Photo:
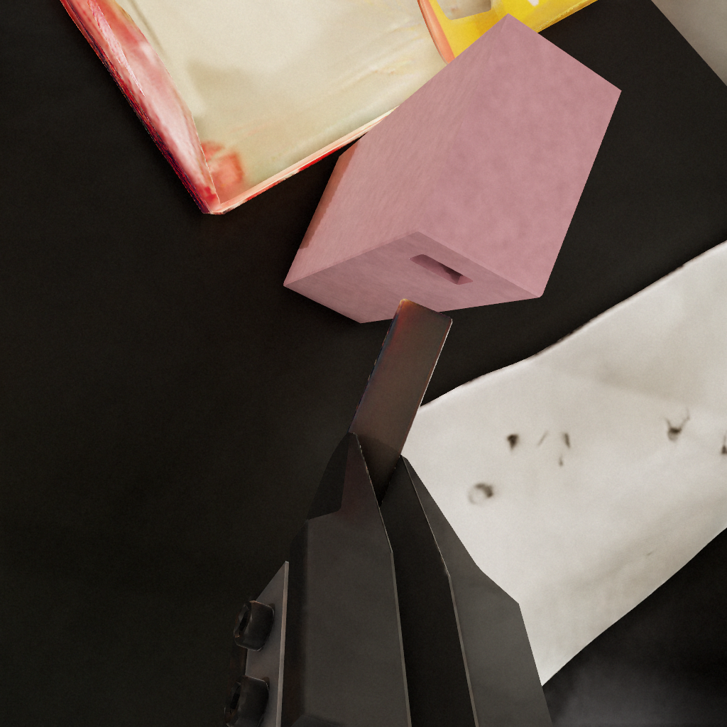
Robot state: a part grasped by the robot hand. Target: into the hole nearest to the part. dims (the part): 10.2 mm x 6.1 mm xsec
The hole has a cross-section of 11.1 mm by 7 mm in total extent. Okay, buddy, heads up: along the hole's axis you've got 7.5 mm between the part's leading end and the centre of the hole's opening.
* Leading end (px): [425, 311]
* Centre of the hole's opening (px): [440, 270]
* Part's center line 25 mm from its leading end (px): [375, 436]
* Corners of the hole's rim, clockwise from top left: [407, 258], [423, 253], [475, 281], [457, 285]
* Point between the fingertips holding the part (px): [366, 444]
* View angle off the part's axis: 70°
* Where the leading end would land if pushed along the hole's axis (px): [440, 275]
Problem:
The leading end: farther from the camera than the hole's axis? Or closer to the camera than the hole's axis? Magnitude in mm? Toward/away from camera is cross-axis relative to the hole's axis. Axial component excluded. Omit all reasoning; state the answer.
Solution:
Farther, 3 mm
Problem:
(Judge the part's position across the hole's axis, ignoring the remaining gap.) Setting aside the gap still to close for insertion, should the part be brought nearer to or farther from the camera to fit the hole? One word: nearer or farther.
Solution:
nearer
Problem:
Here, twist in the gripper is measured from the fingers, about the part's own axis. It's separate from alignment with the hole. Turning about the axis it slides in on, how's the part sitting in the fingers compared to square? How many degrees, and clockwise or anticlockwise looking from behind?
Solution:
19 degrees anticlockwise
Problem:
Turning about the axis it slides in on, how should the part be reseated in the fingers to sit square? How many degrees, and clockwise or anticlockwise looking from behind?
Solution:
19 degrees clockwise
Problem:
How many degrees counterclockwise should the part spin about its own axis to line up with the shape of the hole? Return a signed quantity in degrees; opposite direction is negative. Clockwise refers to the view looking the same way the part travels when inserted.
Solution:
-19
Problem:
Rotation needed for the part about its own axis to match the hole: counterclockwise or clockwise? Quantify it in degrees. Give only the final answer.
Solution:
Clockwise, 19°
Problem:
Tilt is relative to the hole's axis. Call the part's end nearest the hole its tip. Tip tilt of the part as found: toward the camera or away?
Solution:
As found, the tip is tilted 7° away from the camera.
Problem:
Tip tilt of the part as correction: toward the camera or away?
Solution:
As correction, the tip should be tilted 7° toward the camera.
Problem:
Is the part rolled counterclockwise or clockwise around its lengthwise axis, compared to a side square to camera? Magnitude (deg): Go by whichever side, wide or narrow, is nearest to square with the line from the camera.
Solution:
Clockwise, 3°
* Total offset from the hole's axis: 3 mm
